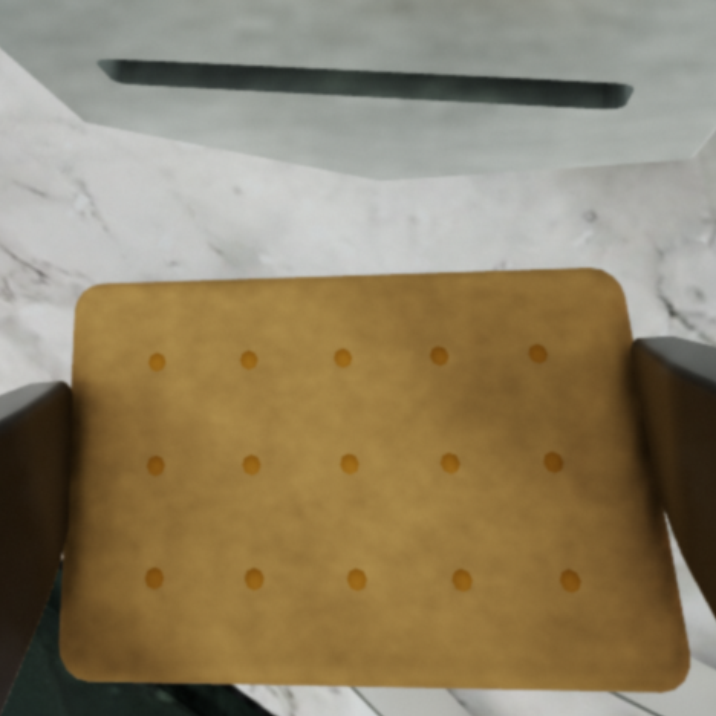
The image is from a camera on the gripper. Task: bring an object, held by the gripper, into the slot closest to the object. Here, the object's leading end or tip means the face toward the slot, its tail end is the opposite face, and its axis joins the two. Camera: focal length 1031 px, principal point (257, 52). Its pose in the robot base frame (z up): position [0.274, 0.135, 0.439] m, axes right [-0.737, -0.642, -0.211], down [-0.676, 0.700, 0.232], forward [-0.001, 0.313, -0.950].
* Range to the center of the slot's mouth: 11.7 cm
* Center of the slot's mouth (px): (352, 83)
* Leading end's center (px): (340, 280)
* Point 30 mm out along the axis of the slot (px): (329, 359)
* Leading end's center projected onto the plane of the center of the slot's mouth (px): (356, 90)
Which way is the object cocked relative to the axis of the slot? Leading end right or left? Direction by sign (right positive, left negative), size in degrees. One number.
-7
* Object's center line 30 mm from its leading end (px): (351, 593)
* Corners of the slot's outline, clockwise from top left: (90, 57), (637, 83), (623, 110), (115, 83)
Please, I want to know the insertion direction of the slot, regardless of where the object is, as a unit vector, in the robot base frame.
[0.55, -0.62, -0.56]
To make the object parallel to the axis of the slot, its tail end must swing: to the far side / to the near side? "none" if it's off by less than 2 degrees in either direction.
Far side
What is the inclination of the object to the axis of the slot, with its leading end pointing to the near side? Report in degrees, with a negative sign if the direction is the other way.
-5
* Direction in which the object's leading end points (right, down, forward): [0.00, -0.91, 0.42]
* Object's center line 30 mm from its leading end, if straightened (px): (314, 588)
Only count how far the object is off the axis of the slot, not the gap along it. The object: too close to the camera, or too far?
Too far
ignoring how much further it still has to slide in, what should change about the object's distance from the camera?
make it closer
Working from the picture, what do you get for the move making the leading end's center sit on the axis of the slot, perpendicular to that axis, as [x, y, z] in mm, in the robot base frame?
[1.0, -0.9, 2.1]
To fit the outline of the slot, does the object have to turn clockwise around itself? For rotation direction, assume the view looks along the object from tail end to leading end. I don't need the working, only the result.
No
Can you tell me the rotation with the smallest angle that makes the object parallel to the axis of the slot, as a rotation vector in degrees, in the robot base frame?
[-5, 1, -6]
